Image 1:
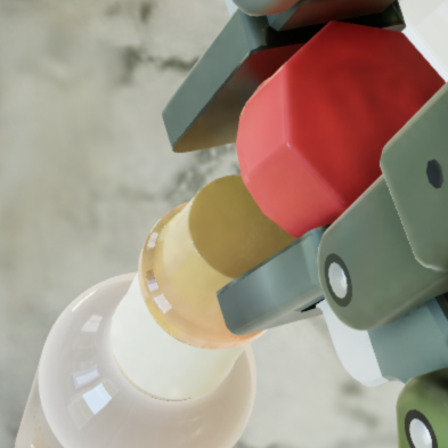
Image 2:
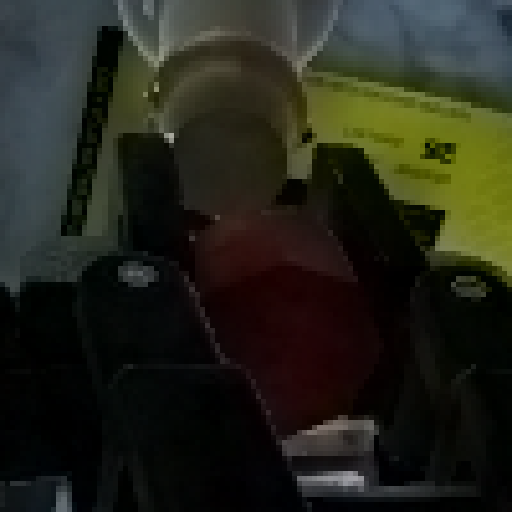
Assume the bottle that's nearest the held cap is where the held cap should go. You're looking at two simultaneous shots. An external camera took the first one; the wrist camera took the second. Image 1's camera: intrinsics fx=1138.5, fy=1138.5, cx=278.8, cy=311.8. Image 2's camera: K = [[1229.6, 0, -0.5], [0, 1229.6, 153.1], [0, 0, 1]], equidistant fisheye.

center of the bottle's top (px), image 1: (245,226)
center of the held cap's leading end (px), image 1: (321,155)
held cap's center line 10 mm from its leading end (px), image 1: (357,128)
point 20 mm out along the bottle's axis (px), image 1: (281,170)
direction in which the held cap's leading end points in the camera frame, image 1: [-0.40, 0.20, 0.90]
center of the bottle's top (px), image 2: (226,165)
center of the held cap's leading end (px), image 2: (259,294)
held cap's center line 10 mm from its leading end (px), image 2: (274,336)
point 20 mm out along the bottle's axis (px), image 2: (225,233)
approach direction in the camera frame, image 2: [0.17, -0.44, 0.88]
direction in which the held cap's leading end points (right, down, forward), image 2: [0.01, -0.38, 0.92]
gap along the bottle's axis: 33.5 mm
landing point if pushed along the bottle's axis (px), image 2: (256,170)
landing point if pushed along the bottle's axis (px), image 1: (254,253)
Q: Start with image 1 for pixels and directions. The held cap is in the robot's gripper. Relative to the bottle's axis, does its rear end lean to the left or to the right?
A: right
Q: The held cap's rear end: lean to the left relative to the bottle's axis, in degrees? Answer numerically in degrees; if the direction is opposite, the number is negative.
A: -7
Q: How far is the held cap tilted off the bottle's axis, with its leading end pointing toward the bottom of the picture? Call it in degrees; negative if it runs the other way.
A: -7
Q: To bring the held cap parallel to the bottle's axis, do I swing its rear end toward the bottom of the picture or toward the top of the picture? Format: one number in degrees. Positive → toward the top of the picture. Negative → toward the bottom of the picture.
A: 7
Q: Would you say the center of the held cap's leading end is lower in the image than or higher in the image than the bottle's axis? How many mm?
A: lower, 4.3 mm
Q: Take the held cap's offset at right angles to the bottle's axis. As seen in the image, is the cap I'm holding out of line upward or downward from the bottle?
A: downward
